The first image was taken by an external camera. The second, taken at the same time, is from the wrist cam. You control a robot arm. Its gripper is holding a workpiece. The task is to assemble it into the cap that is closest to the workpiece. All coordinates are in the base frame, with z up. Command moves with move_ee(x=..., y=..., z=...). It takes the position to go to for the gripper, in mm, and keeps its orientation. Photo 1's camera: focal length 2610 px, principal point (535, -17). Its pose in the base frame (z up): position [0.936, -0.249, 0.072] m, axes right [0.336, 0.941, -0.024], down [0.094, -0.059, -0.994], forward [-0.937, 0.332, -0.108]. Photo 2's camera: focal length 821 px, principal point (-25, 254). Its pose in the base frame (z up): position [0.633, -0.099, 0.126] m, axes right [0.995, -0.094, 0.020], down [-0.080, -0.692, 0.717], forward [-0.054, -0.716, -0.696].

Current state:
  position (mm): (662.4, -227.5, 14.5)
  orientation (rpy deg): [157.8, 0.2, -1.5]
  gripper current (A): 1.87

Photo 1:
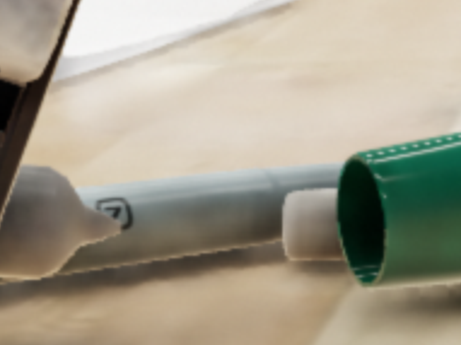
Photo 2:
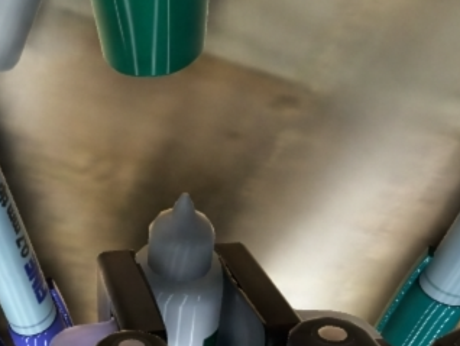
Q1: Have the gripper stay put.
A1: move_ee(x=662.4, y=-227.5, z=14.5)
